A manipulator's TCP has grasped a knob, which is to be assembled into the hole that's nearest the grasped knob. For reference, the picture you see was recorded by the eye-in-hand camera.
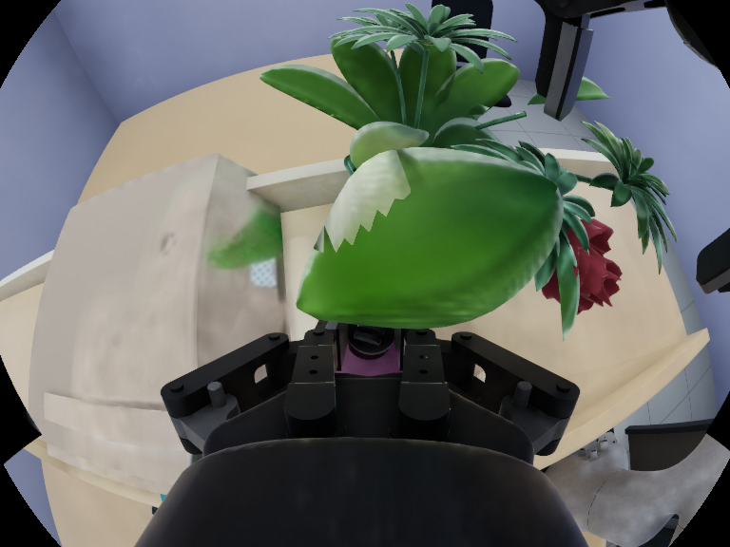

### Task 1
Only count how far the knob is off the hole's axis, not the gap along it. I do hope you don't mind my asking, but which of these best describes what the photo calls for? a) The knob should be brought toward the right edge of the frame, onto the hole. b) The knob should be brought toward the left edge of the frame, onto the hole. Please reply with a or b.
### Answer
b
